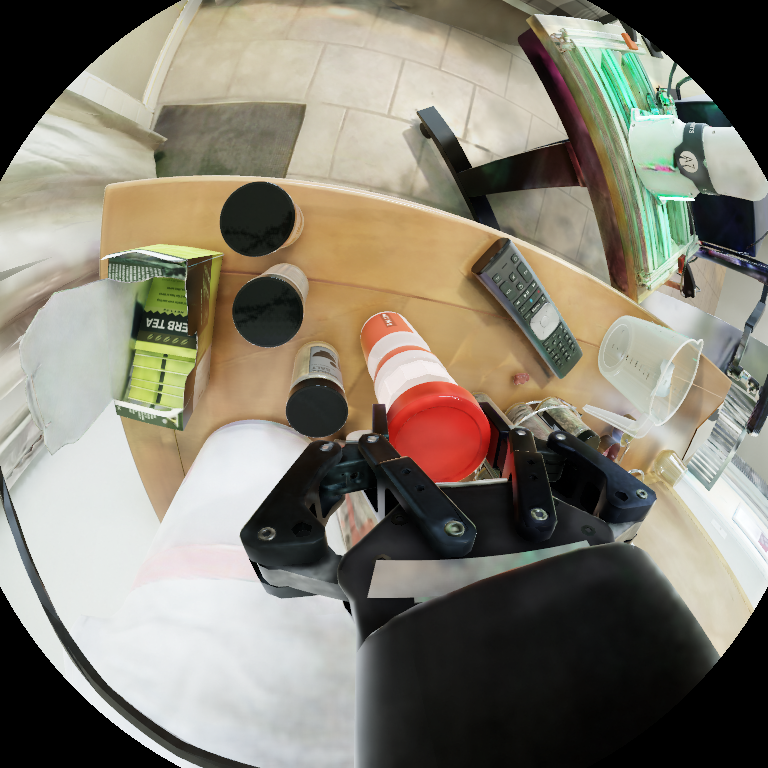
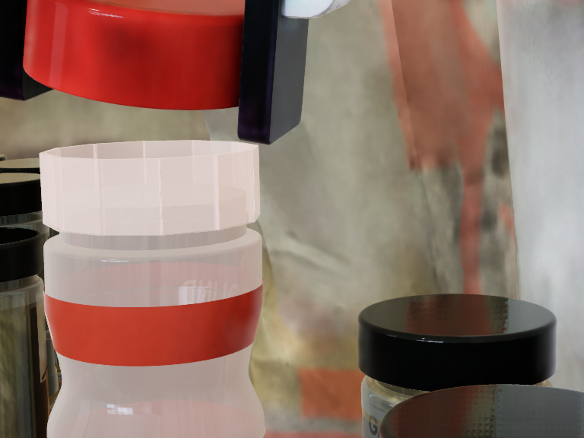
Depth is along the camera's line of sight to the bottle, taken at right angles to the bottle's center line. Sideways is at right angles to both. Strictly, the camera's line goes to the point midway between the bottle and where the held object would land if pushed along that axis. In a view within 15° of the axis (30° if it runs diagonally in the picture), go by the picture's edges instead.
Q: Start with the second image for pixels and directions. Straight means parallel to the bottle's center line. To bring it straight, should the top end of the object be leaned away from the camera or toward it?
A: Lean it 13 degrees away from the camera.

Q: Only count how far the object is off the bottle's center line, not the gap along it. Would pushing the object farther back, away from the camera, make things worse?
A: Yes

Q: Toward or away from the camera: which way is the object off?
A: Away from the camera

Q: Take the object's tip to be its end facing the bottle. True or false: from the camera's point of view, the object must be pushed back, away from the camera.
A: False

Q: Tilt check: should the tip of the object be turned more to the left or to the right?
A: right

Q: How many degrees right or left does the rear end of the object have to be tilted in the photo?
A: 7° left.
